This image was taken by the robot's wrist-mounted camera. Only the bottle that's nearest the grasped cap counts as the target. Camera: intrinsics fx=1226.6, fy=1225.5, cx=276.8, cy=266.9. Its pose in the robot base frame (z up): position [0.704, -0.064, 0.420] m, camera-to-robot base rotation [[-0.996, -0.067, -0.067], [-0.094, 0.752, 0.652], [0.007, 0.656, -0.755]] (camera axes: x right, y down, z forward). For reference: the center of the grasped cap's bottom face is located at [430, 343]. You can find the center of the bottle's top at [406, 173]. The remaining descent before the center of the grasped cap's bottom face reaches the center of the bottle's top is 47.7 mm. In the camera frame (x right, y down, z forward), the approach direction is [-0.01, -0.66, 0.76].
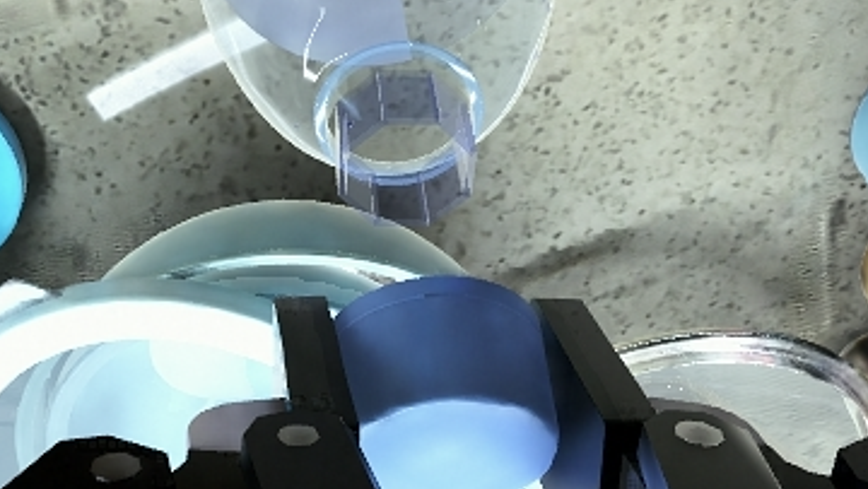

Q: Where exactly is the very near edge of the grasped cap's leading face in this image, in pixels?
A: [420, 275]
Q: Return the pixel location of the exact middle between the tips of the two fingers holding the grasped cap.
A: [422, 360]
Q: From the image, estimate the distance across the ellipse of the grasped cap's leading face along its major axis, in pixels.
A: 220 px
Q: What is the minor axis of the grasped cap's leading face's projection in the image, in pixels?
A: 126 px
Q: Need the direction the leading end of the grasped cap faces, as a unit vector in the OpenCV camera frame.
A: [-0.02, -0.77, 0.63]
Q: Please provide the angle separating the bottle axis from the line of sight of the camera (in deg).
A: 37°
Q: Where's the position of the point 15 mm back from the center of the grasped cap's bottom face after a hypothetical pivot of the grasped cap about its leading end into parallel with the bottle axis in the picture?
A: [442, 425]
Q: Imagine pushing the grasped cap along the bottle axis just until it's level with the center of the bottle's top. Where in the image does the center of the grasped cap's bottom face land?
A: [401, 142]
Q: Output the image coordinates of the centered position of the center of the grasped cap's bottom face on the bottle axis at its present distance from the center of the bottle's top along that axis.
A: [436, 376]
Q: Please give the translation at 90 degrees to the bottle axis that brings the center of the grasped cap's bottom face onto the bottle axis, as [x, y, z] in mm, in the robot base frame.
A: [-2.0, 6.4, 0.0]
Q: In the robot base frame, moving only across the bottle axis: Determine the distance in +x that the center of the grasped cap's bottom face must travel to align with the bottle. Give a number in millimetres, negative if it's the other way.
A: -2.0
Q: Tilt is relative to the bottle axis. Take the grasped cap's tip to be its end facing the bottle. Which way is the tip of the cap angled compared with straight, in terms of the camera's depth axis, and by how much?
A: Toward the camera, 10°
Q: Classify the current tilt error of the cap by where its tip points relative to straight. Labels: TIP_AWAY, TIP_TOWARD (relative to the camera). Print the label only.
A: TIP_TOWARD
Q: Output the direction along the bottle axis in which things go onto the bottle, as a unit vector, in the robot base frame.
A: [0.00, 0.00, -1.00]
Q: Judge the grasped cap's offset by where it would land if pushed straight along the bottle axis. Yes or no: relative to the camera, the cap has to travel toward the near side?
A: No
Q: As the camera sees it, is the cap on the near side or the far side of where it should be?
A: the near side
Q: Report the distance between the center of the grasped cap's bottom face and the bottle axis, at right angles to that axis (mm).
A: 6.7 mm
